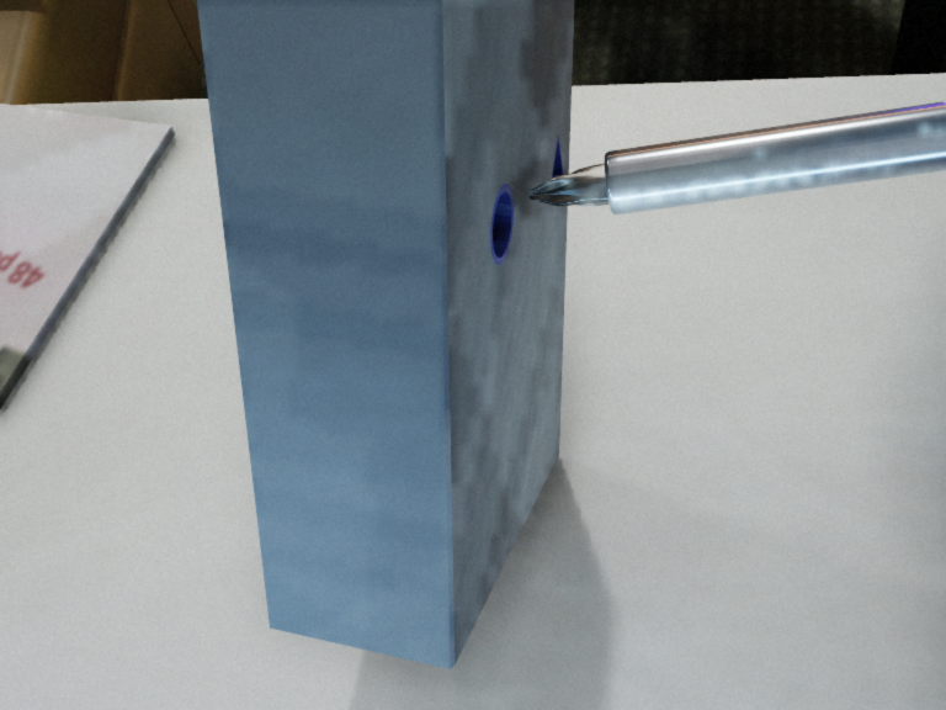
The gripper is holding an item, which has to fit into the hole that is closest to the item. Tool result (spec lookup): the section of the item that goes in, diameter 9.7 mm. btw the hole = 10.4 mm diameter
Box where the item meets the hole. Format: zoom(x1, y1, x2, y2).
zoom(430, 40, 730, 340)
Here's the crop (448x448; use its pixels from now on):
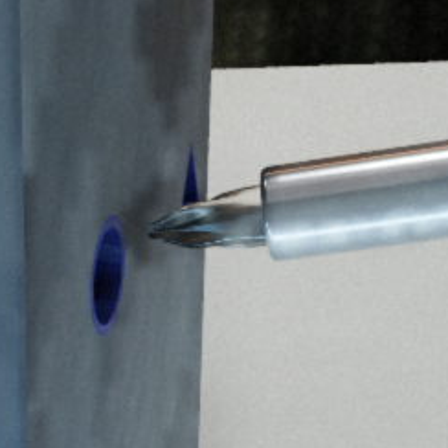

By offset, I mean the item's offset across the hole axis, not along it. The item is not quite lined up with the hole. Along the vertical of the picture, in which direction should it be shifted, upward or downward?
Downward

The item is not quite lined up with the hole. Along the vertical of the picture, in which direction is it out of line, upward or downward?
Upward
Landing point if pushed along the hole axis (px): (113, 228)
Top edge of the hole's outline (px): (112, 226)
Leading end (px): (149, 231)
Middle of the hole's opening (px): (108, 276)
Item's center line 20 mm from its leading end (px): (343, 204)
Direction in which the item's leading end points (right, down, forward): [-0.97, 0.10, 0.22]
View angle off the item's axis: 81°
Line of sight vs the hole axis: 74°

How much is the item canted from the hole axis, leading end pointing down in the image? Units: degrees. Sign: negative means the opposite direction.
+13

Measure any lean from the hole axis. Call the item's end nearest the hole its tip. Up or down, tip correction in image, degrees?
Up 13°

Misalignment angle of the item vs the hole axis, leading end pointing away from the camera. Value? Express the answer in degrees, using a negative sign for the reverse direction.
-5

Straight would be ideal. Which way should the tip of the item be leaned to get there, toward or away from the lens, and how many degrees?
Away from the lens, 5°
